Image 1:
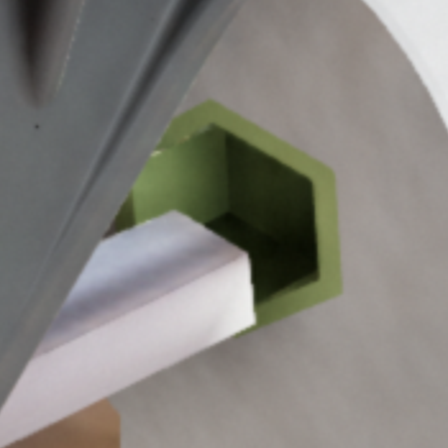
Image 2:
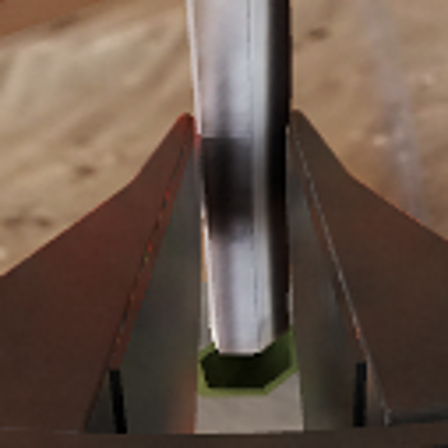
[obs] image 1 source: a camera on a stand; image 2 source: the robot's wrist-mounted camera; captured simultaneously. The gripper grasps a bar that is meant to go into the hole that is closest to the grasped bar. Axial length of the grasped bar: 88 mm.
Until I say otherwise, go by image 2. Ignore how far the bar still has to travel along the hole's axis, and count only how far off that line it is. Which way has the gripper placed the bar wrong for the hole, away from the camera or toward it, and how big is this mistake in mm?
Away from the camera, 3 mm.

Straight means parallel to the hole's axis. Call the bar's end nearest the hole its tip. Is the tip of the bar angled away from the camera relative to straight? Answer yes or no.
yes
